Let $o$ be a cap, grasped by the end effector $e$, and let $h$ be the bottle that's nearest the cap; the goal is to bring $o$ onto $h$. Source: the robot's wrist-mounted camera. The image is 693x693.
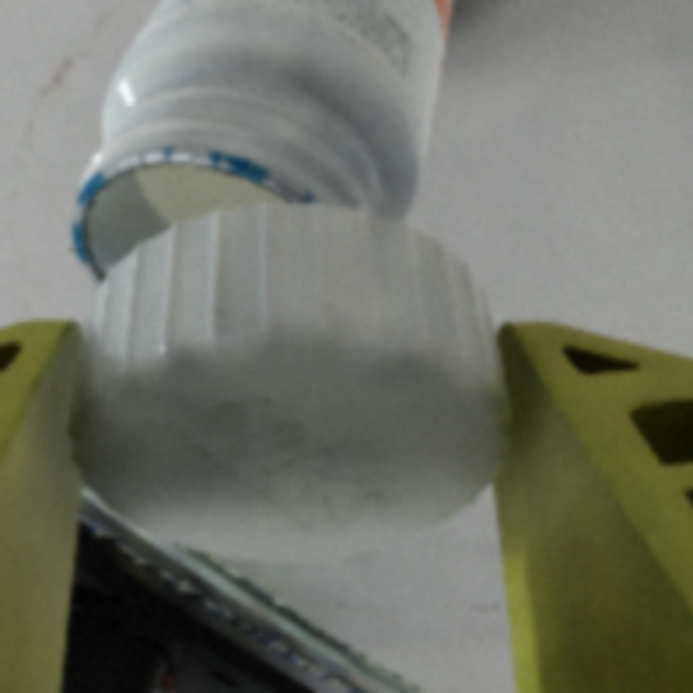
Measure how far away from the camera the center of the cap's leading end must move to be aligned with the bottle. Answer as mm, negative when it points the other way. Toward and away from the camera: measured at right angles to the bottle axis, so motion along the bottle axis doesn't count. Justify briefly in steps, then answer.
Leading end at (288, 346), bottle at (210, 269)
Gap along the axis ≈ 12.2 mm
Pushed straight on, it lands at (314, 265)
Its miss has a component of 39.4 px toward the camera
Scale that way ≈ 5.73 px/mm
Offset = 39.4 / 5.73 = 6.9 mm
=> 6.9
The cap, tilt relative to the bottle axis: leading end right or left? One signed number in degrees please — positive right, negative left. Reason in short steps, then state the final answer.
Leading end at (288, 346)
10 mm back along its center line: (290, 426)
If it were straight, that would be at (263, 423)
The difference has a component of 25.5 px right
At about 10.33 px/mm, that's 25.5 / 10.33 = 2.5 mm
Its tail end leans asin(2.5 / 10) = 14° that way, so its leading end points left
=> -14
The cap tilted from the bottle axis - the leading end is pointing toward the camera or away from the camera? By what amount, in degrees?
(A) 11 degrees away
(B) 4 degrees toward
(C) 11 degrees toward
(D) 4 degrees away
D
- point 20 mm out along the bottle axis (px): (154, 403)
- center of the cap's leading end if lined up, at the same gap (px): (177, 347)
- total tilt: 15 degrees
